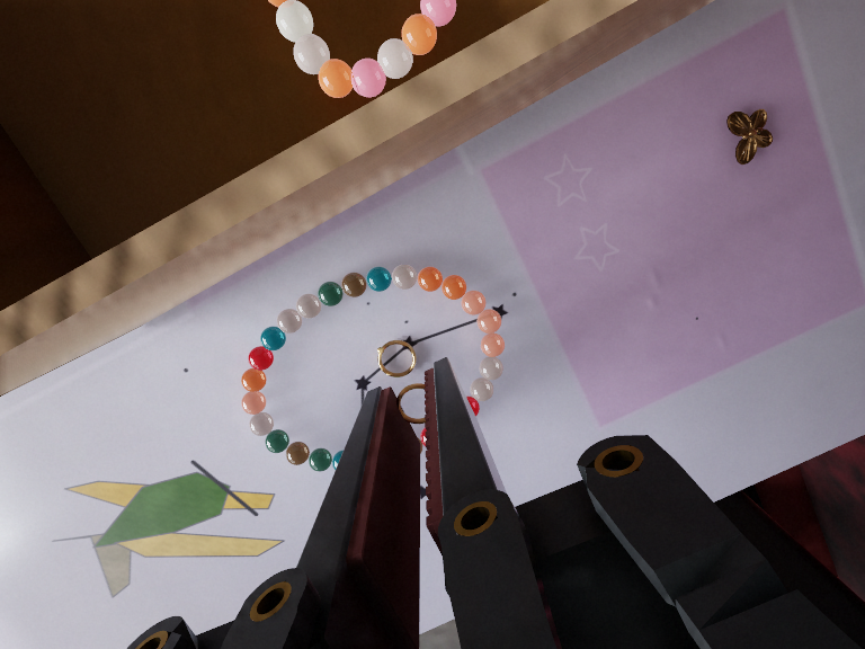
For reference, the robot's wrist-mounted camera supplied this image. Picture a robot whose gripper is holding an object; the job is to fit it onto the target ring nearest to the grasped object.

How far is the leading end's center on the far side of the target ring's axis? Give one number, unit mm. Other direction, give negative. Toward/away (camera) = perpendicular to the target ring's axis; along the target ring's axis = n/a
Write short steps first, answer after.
Leading end at [418, 401], target ring at [395, 359]
Gap along the axis ≈ 17.4 mm
Pushed straight on, it lands at [419, 379]
Its miss has a component of 18.5 px away from the camera
Scale that way ≈ 2.9 px/mm
Offset = 18.5 / 2.9 = 6.4 mm
=> 6.4
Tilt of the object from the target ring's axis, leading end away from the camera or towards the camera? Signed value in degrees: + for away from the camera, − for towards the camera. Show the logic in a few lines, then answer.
If it were straight, the object would be seen about 23° from end-on
It's seen about 27° from end-on
Its rear end leans 27 - 23 = 4° away from the camera, so its leading end points towards the camera
=> -4
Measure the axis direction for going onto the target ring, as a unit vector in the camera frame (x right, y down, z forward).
[-0.02, -0.25, 0.97]
